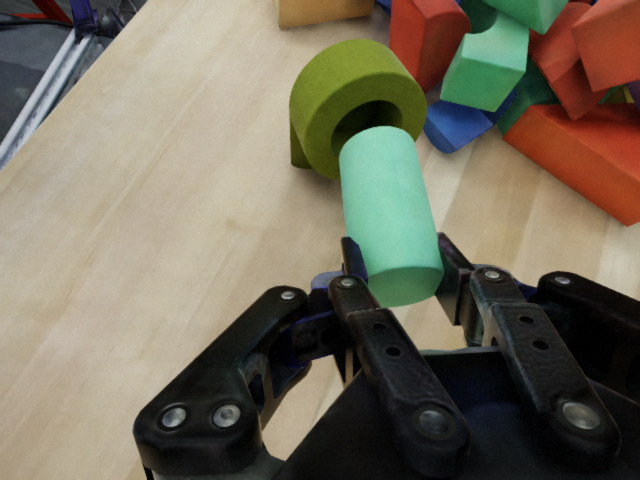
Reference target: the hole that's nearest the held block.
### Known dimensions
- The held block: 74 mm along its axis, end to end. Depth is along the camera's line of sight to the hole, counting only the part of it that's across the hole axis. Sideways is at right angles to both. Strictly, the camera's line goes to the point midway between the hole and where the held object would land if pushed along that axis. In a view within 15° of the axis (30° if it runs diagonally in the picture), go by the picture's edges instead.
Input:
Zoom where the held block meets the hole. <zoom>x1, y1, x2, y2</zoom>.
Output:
<zoom>240, 0, 550, 310</zoom>
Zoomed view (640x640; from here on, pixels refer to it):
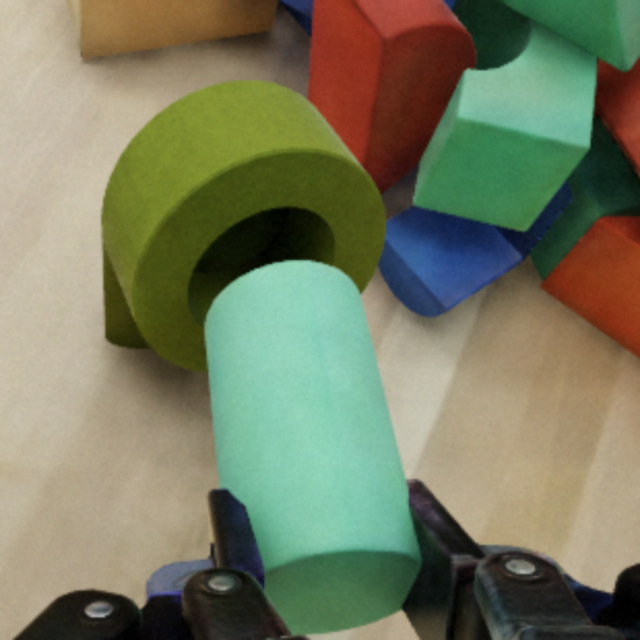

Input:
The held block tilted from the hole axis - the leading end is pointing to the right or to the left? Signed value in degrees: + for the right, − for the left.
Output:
+14

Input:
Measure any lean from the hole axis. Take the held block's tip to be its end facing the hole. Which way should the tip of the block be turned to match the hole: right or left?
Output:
Left

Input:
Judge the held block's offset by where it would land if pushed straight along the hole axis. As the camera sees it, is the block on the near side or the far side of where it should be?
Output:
the near side

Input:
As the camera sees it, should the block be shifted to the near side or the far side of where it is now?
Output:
the far side
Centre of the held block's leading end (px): (281, 318)
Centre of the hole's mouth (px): (261, 276)
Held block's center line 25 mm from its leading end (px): (295, 398)
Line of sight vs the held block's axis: 45°
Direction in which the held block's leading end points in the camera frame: [-0.04, -0.84, 0.55]
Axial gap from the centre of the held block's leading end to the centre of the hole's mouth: 19 mm
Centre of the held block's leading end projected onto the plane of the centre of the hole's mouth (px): (254, 269)
